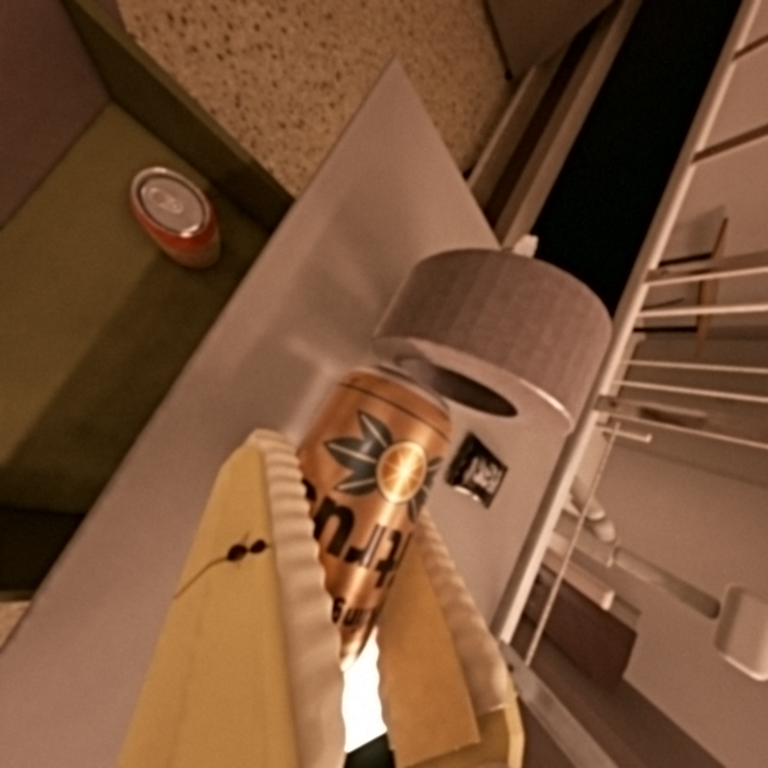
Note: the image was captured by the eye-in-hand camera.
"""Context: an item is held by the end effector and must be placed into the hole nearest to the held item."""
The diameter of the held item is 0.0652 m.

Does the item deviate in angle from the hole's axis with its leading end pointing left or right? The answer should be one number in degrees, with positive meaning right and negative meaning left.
-1
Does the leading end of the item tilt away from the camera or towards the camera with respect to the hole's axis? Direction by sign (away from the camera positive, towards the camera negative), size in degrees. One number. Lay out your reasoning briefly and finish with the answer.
Leading end at (402, 390)
50 mm back along its center line: (357, 479)
If it were straight, that would be at (358, 476)
The difference has a component of 4.4 px towards the camera
At about 0.6 px/mm, that's 4.4 / 0.6 = 7.3 mm
Its back end leans asin(7.3 / 50) = 8° that way, so its leading end points away from the camera
Answer: 8
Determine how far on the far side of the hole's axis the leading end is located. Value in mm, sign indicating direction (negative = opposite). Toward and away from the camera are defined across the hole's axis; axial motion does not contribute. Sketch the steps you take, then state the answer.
Leading end at (402, 390), hole at (453, 390)
Gap along the axis ≈ 14.1 mm
Pushed straight in, it lands at (414, 368)
Its miss has a component of 3.1 px towards the camera
Scale that way ≈ 0.43 px/mm
Offset = 3.1 / 0.43 = 7.2 mm
Answer: -7.2
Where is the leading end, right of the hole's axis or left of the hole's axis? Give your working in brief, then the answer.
Leading end at (402, 390), hole at (453, 390)
Gap along the axis ≈ 14.1 mm
Pushed straight in, it lands at (414, 368)
Its miss has a component of 45.1 px left
Scale that way ≈ 1.84 px/mm
Offset = 45.1 / 1.84 = 24.5 mm
Answer: left
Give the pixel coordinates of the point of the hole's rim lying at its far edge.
(445, 397)
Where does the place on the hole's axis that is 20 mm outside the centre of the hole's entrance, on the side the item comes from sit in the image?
(438, 422)
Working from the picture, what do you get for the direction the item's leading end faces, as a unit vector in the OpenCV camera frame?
[0.46, -0.85, 0.27]
